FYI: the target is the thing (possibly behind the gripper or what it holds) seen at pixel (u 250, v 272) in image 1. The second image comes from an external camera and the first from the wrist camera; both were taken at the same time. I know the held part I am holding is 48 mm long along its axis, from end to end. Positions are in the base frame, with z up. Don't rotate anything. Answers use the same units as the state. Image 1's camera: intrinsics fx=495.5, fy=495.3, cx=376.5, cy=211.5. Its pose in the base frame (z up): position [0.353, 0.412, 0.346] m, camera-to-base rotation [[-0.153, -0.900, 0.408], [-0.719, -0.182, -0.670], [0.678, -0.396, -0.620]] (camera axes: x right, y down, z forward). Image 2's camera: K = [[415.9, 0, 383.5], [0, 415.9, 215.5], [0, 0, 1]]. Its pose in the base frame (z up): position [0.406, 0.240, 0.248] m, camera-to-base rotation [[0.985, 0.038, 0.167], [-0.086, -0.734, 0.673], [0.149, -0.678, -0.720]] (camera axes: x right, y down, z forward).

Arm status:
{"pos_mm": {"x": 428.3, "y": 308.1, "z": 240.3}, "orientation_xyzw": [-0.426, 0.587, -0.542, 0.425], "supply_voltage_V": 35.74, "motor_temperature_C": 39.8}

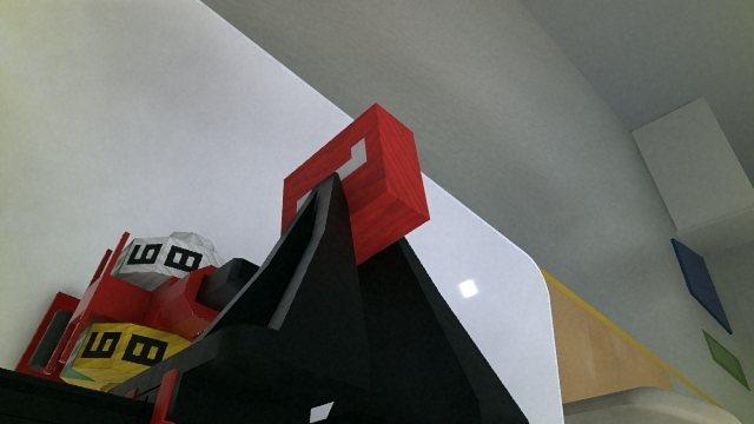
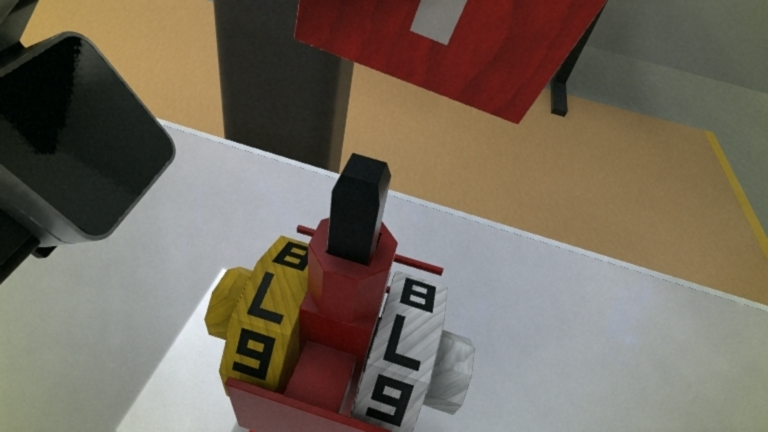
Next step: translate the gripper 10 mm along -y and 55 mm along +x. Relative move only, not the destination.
{"x": 55.0, "y": -10.0, "z": 0.0}
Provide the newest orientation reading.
[-0.426, 0.587, -0.542, 0.425]
